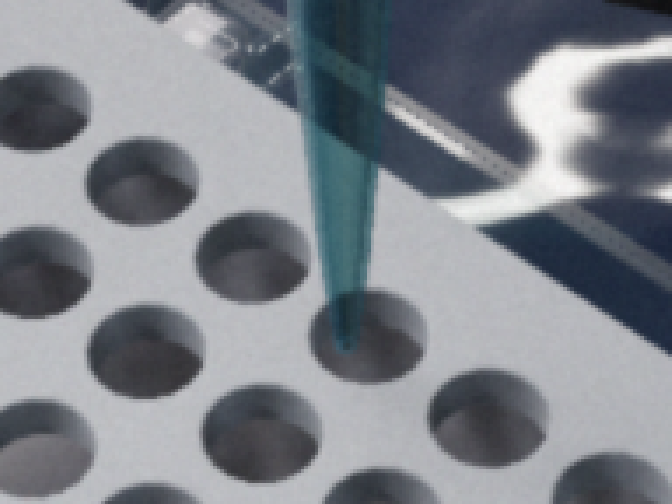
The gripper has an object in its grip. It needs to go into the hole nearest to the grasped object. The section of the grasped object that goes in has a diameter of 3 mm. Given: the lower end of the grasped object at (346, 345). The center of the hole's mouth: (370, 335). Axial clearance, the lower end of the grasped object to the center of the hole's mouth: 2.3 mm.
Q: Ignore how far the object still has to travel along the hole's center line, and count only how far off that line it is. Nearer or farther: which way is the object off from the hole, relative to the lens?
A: Nearer

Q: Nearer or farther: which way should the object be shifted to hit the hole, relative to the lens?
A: Farther

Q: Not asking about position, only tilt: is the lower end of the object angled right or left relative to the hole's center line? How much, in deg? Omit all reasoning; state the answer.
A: 0°

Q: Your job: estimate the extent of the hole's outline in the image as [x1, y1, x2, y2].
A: [311, 289, 428, 381]

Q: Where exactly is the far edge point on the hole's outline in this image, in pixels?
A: (369, 289)

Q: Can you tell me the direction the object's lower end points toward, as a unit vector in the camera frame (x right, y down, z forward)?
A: [0.05, 0.52, 0.85]

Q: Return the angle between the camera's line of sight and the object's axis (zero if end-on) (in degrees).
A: 38°

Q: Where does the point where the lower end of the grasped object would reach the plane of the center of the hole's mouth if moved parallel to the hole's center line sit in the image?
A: (347, 367)
